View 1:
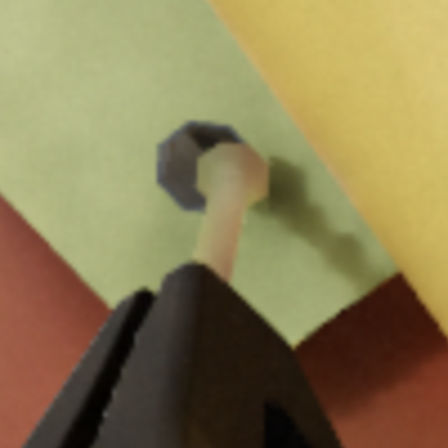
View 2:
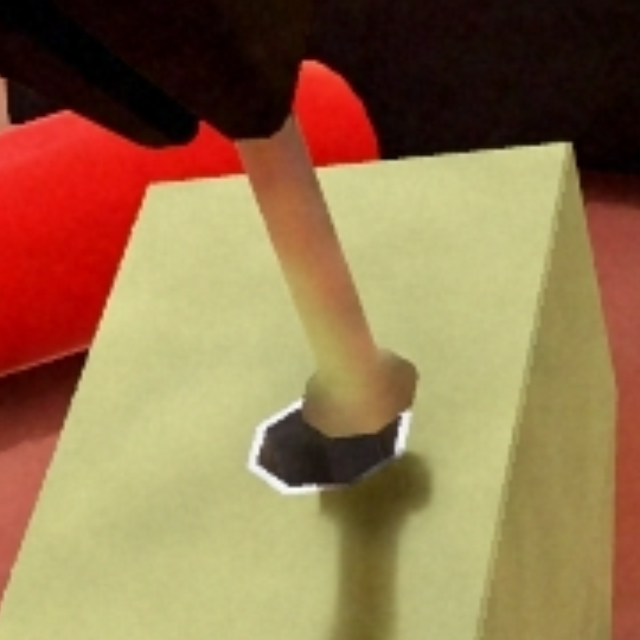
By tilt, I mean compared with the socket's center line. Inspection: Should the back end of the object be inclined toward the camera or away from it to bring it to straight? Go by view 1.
The back end should be inclined 5° toward the camera.
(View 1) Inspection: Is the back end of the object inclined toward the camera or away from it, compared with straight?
The back end is inclined 5° away from the camera.
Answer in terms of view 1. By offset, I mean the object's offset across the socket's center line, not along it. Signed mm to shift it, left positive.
3 mm
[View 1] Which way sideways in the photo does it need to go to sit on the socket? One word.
left
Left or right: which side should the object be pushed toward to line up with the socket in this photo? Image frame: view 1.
left
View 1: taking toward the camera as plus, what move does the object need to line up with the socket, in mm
-2 mm
